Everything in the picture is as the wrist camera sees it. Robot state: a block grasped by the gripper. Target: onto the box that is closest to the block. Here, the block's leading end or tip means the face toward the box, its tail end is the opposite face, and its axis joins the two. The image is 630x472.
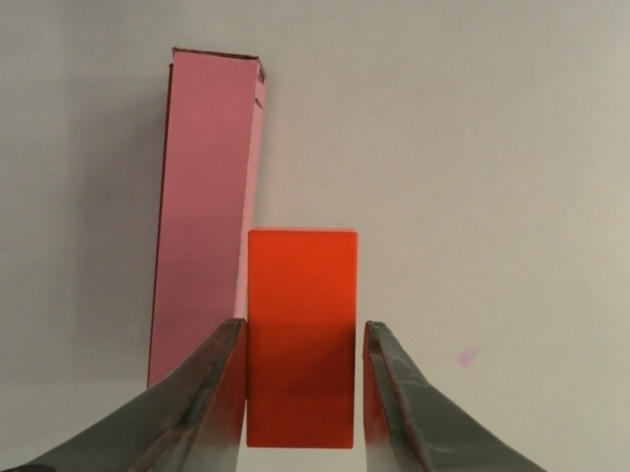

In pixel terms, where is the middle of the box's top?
(196, 262)
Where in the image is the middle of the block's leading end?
(303, 327)
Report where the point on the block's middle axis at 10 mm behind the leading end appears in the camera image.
(301, 337)
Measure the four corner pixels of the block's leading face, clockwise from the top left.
(254, 226), (355, 227), (351, 427), (252, 425)
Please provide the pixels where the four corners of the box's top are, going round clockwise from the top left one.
(170, 47), (258, 57), (220, 461), (139, 452)
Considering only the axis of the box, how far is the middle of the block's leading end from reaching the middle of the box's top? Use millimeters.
34 mm
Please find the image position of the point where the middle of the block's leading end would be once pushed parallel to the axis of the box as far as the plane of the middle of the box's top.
(308, 294)
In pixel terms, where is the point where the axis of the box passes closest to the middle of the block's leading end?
(166, 288)
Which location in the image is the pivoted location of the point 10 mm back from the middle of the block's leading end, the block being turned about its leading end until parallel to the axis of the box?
(301, 340)
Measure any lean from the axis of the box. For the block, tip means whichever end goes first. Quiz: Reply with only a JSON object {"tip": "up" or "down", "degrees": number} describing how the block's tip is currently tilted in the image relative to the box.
{"tip": "down", "degrees": 3}
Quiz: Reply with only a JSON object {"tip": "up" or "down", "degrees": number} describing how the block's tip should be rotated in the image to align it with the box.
{"tip": "up", "degrees": 3}
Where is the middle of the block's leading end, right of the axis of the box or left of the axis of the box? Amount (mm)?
34 mm right
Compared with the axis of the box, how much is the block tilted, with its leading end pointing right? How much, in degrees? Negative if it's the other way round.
-1
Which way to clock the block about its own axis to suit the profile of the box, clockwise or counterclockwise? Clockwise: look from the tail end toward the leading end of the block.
clockwise
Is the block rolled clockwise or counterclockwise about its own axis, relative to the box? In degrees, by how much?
5 deg counterclockwise
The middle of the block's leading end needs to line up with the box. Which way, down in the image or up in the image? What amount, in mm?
10 mm up
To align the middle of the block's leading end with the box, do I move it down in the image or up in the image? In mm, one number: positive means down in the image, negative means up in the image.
-10
